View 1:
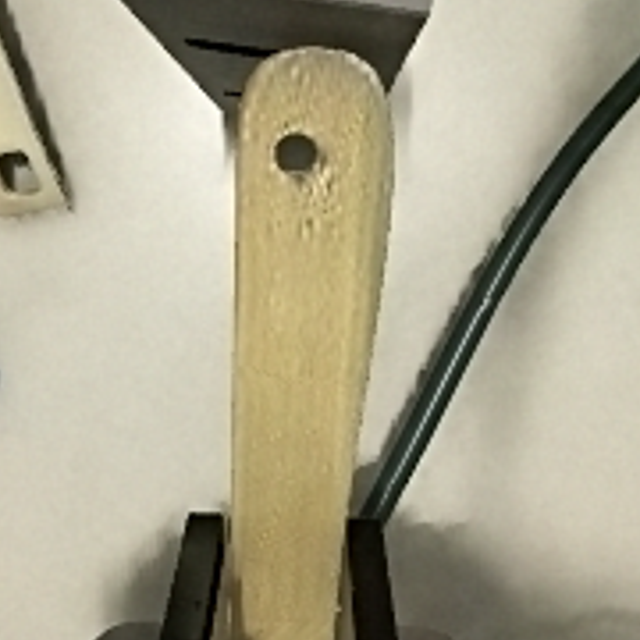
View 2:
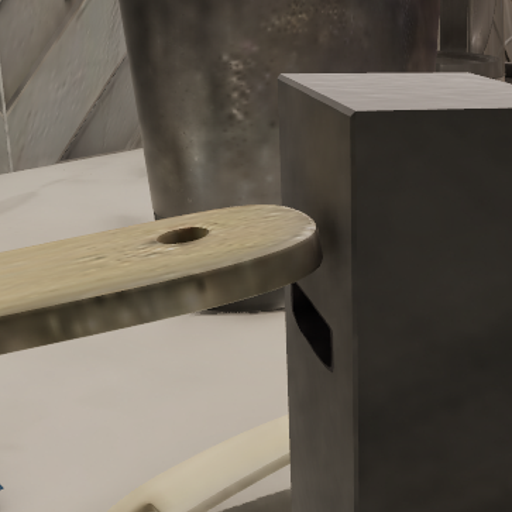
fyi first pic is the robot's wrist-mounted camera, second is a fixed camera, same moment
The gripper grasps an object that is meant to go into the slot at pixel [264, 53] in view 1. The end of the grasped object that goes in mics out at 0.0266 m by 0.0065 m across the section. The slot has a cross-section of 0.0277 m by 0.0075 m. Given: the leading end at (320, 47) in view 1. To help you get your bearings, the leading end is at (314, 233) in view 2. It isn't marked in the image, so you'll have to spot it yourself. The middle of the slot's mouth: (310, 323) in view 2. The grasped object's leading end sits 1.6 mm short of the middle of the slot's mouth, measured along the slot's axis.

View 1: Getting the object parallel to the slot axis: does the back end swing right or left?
Left

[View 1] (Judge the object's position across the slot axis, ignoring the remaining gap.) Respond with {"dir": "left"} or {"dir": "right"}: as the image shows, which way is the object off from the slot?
{"dir": "right"}

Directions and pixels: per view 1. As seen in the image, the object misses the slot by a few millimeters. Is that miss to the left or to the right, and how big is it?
To the right, 10.0 mm

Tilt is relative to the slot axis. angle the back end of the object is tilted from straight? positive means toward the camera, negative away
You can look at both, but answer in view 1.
-8°

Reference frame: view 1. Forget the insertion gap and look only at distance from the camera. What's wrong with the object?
Too close to the camera.

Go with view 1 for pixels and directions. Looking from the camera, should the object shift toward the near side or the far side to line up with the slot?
Far side
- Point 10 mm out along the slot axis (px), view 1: (259, 106)
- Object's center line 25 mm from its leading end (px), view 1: (313, 194)
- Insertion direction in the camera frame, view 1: [0.12, -0.98, -0.13]
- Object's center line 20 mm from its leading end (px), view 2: (177, 265)
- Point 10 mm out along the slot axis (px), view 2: (248, 329)
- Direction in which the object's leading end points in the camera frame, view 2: [0.89, -0.25, 0.37]
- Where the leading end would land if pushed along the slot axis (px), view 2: (324, 232)
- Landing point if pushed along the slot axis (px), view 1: (321, 37)
